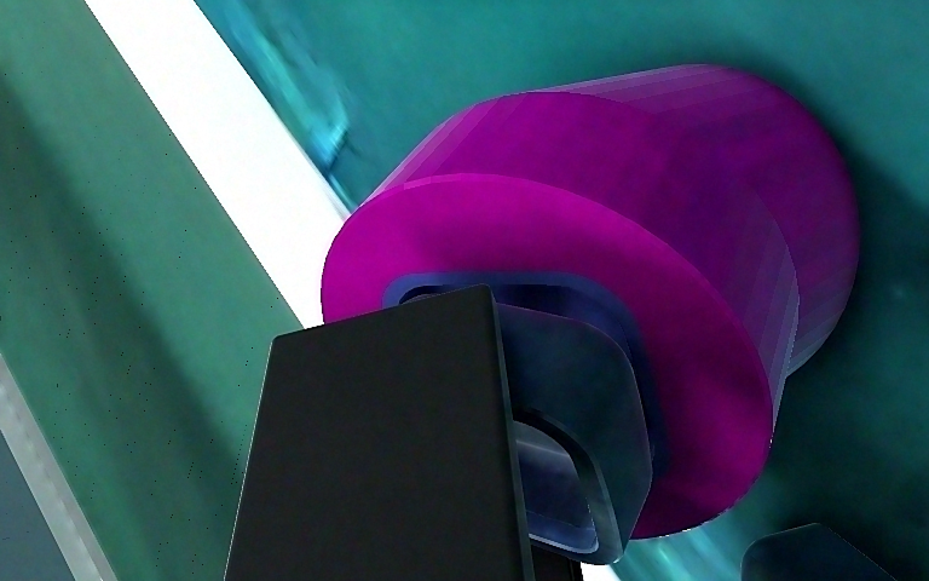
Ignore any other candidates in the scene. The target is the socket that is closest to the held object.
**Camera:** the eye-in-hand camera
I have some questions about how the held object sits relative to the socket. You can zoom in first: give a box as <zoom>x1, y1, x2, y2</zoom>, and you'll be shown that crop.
<zoom>350, 21, 910, 581</zoom>
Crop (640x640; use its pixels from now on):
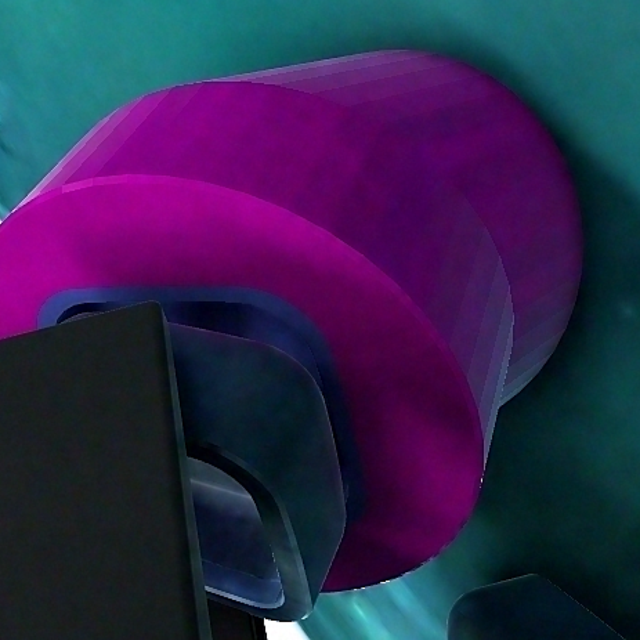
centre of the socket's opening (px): [197, 415]
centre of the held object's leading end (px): [215, 400]
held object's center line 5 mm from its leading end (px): [196, 436]
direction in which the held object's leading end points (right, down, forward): [0.46, -0.70, 0.55]
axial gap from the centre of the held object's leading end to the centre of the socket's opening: 4.9 mm
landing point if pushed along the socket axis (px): [231, 371]
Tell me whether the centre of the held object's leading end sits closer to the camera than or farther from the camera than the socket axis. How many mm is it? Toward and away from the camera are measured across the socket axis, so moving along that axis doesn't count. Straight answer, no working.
closer, 9.4 mm
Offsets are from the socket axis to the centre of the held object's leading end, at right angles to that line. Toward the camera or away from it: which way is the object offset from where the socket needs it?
Toward
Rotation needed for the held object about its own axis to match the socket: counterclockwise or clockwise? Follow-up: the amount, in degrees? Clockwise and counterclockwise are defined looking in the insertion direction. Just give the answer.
counterclockwise, 7°
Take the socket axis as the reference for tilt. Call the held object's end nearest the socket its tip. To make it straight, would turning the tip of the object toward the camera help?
No
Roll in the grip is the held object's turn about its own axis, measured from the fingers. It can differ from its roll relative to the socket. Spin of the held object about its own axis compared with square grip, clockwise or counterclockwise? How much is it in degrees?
0°
